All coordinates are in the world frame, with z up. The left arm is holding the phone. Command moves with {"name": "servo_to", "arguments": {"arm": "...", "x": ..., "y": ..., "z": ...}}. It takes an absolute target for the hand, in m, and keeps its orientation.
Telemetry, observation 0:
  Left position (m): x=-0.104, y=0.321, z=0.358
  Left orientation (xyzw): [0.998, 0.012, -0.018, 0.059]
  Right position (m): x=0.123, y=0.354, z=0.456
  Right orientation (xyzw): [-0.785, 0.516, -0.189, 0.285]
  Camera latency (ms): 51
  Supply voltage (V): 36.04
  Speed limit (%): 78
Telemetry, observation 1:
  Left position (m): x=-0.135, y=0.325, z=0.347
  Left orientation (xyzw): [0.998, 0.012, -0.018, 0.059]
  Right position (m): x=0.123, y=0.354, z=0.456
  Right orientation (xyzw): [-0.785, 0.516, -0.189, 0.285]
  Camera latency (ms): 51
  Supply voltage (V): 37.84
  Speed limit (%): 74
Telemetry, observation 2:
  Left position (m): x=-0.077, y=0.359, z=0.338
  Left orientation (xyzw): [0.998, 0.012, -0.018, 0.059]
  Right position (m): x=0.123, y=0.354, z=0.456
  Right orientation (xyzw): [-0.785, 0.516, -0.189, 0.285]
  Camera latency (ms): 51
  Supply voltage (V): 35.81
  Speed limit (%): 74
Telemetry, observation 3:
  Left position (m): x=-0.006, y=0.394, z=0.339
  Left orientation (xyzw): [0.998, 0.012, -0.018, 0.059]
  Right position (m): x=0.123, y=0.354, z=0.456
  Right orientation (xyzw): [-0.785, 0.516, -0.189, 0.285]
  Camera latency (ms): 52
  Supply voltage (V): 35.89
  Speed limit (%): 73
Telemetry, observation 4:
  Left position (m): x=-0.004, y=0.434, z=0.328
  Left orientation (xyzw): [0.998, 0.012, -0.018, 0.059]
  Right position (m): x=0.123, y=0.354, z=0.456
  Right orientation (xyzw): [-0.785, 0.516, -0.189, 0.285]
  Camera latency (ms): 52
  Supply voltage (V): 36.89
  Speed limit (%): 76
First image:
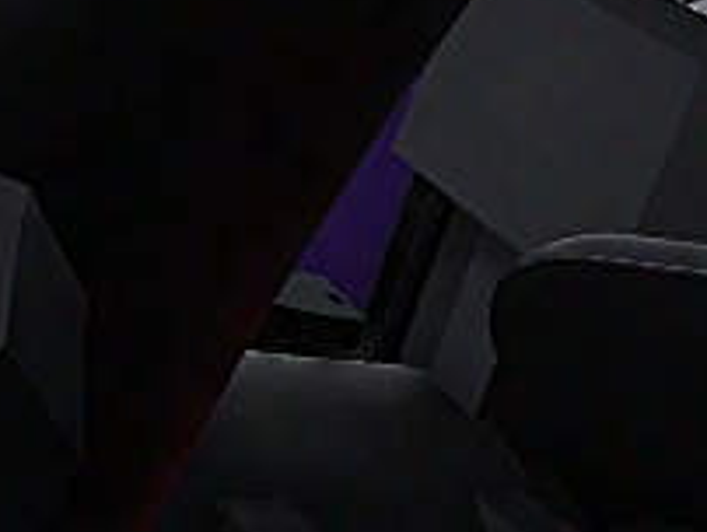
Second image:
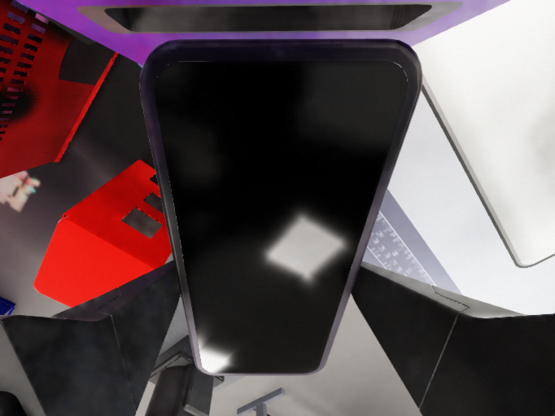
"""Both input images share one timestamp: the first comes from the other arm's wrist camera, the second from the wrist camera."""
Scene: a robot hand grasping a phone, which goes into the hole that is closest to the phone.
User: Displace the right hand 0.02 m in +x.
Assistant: {"name": "servo_to", "arguments": {"arm": "right", "x": 0.143, "y": 0.354, "z": 0.456}}

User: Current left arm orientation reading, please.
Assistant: [0.998, 0.012, -0.018, 0.059]

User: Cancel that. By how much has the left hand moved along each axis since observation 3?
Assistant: x=0.002, y=0.040, z=-0.011
